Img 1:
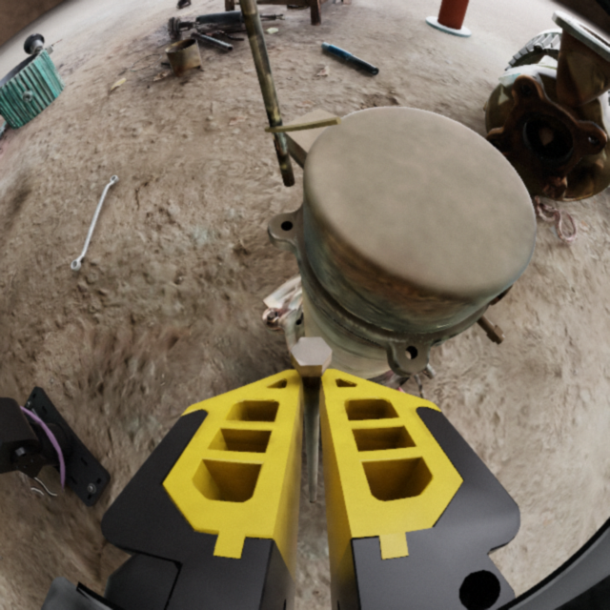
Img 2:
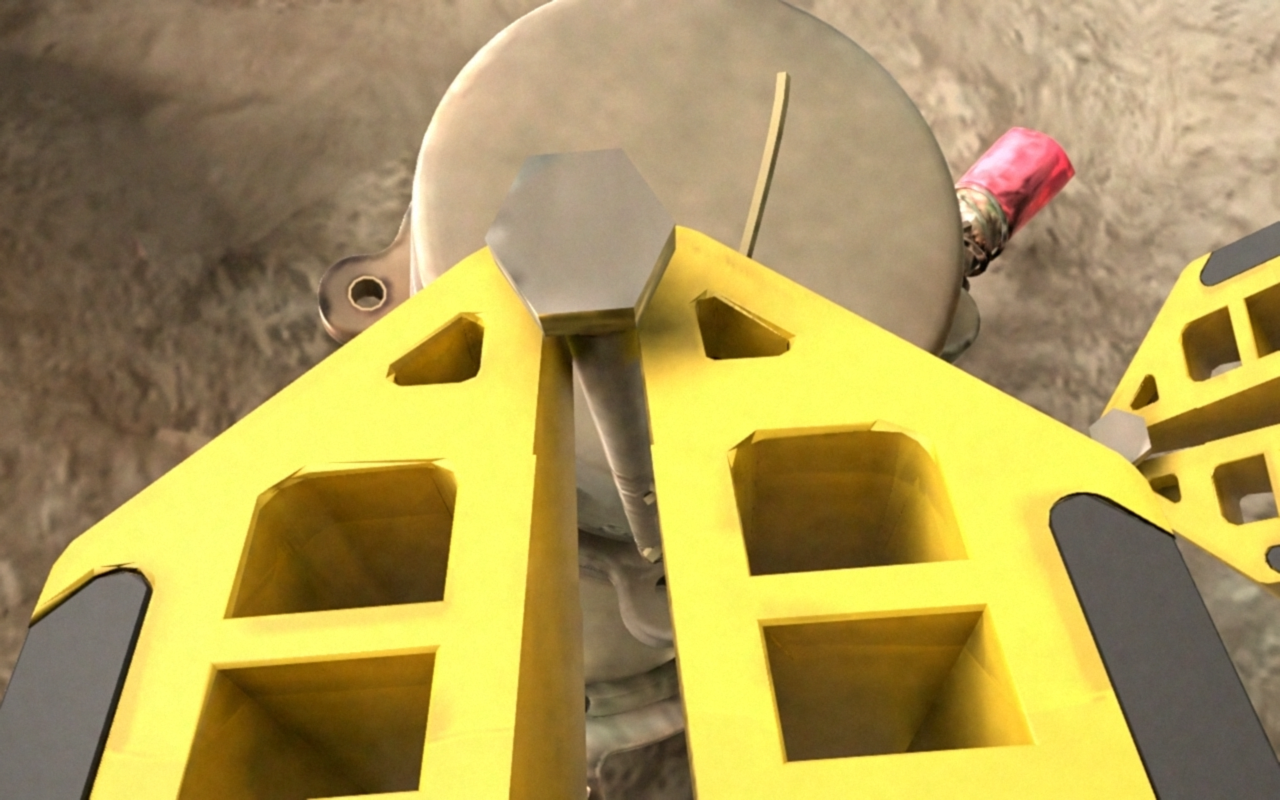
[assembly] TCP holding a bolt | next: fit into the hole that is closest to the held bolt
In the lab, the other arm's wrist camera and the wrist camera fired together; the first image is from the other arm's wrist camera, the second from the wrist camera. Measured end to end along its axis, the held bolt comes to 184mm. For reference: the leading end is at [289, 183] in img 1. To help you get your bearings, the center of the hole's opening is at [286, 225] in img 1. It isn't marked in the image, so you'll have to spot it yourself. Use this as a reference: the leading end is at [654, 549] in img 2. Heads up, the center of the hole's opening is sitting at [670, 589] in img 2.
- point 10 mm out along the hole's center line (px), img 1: [285, 214]
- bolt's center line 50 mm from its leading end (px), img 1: [266, 79]
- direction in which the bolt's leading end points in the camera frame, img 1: [0.13, 0.50, 0.86]
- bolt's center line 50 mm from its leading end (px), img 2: [645, 515]
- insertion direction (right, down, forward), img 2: [-0.14, 0.32, 0.94]
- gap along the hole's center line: 24.2 mm
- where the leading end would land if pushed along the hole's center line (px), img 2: [635, 577]
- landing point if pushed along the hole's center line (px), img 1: [292, 215]
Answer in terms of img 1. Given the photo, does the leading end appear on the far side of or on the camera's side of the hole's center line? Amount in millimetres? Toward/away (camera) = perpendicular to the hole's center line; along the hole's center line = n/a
far side, 6.1 mm
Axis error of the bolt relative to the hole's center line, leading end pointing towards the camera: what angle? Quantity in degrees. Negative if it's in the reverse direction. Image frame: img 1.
11
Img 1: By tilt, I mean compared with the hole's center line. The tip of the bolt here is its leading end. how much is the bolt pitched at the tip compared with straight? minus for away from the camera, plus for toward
+11°
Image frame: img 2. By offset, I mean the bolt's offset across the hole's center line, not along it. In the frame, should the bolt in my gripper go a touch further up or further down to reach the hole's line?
down
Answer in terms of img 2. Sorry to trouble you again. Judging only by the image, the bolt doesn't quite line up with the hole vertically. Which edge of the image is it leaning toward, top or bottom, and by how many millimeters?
Top, 2.1 mm
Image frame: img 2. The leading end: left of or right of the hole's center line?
left
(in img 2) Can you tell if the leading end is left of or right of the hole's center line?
left
